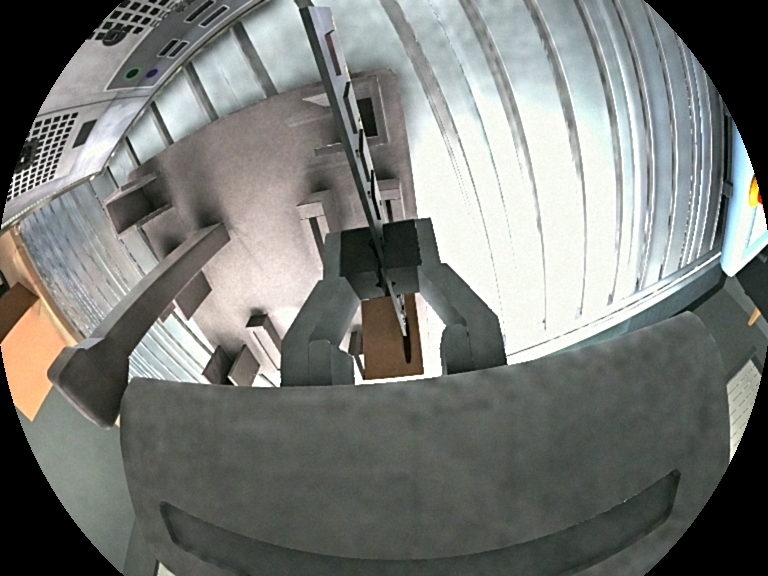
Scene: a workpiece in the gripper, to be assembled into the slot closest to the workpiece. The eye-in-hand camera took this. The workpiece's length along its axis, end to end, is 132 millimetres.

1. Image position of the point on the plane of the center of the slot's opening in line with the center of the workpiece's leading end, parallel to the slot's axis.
(403, 313)

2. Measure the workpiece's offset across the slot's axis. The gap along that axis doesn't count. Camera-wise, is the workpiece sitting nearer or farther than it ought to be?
farther

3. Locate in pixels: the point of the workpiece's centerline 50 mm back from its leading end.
(386, 253)

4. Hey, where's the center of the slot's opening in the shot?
(405, 334)

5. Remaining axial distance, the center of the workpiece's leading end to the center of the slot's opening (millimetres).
7 mm

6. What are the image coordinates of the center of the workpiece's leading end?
(402, 309)

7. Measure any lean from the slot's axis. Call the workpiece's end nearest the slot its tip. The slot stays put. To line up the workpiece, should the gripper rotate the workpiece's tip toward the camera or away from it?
Rotate the tip 5° away from the camera.

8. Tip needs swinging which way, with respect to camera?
Away from the camera.

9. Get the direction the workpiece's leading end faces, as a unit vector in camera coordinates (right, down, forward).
[0.18, 0.49, 0.85]

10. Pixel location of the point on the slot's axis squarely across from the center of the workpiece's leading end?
(404, 331)

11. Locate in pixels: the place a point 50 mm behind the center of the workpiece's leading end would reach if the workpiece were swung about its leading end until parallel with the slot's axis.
(389, 261)

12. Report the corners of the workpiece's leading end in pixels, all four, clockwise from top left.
(398, 285), (401, 284), (406, 335), (403, 335)
